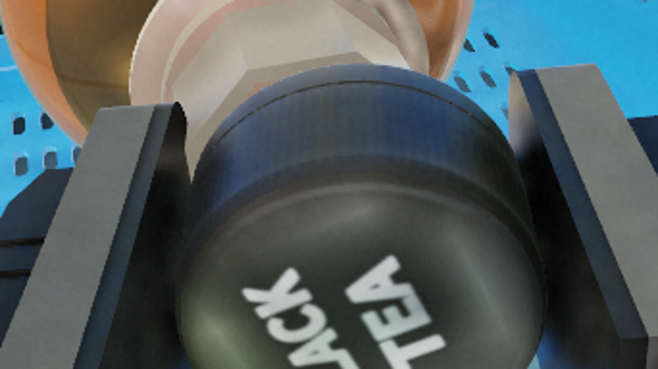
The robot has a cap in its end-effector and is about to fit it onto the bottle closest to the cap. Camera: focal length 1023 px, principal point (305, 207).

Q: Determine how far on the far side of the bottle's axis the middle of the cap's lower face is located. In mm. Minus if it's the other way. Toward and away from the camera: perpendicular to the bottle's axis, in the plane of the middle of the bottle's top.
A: +3.0

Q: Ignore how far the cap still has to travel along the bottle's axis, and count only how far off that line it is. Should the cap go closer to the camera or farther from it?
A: Closer

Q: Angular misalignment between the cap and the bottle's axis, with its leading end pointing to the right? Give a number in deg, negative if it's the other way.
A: +11.4

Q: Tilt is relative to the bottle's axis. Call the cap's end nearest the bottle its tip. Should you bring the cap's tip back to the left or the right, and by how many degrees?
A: The left, 11.4°

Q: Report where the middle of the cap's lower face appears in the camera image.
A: (356, 211)

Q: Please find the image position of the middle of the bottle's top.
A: (313, 173)

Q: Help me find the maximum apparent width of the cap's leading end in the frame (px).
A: 332 px

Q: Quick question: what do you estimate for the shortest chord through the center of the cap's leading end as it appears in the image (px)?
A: 274 px

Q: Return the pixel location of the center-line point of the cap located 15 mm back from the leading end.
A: (359, 319)

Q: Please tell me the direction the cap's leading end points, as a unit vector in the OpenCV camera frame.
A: [0.02, -0.56, 0.83]

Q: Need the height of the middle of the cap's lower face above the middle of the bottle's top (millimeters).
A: 3.8 mm

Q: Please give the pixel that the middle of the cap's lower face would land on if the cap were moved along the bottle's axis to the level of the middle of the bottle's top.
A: (347, 189)
